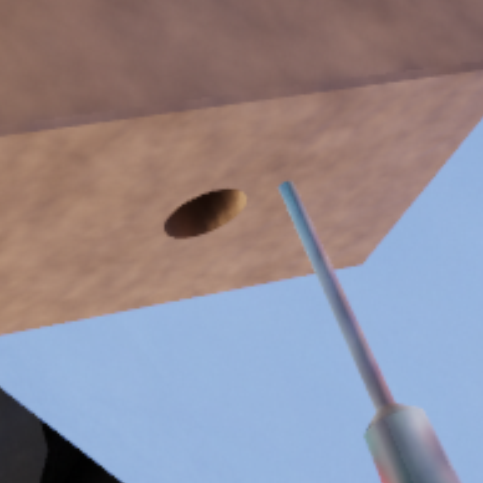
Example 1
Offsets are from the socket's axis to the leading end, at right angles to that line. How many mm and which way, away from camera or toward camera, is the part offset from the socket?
3.9 mm toward the camera.

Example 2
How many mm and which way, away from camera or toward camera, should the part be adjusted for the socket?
3.9 mm away from the camera.

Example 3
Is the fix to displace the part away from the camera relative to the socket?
Yes

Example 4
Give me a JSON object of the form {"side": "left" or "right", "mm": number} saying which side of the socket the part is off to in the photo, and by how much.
{"side": "right", "mm": 6.3}

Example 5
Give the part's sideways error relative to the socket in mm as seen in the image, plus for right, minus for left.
+6.3 mm

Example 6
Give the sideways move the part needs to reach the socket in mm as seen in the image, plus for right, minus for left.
-6.3 mm
